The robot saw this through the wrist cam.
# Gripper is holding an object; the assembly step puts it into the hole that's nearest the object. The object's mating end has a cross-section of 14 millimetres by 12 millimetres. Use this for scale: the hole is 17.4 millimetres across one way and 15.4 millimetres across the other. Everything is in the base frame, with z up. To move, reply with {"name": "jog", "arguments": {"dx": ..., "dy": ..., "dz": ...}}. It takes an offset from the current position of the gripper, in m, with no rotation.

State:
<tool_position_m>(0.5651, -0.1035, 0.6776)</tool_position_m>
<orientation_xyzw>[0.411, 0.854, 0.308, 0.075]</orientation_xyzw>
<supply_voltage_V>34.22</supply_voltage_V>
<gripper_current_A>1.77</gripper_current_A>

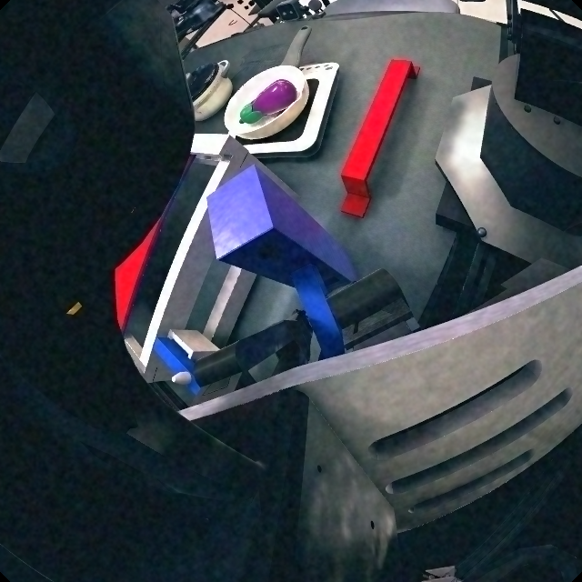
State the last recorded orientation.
[0.411, 0.854, 0.308, 0.075]

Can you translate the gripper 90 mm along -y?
{"name": "jog", "arguments": {"dx": 0.0000, "dy": -0.0900, "dz": 0.0000}}
